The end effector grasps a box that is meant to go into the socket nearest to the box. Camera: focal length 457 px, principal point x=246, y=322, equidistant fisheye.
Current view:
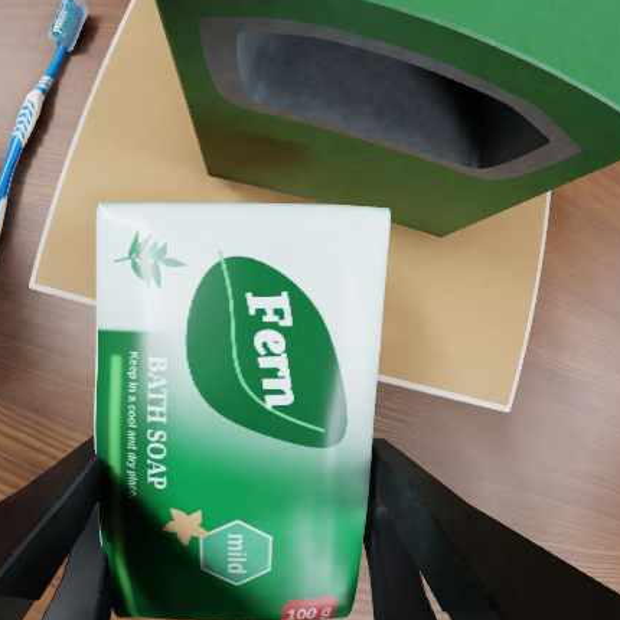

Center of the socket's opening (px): x=391, y=106
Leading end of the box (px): x=245, y=208
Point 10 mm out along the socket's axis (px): x=383, y=154
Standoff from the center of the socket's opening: 21.2 mm
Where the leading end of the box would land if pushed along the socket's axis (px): x=269, y=116
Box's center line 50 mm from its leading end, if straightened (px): x=187, y=445

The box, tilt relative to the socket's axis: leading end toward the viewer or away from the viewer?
Toward

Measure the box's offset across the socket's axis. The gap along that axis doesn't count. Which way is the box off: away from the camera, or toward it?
away

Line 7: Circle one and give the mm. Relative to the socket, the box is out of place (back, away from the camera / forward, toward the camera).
Back, away from the camera, 17.0 mm

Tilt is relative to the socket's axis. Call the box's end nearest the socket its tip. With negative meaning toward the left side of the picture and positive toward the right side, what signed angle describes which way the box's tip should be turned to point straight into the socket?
+13°
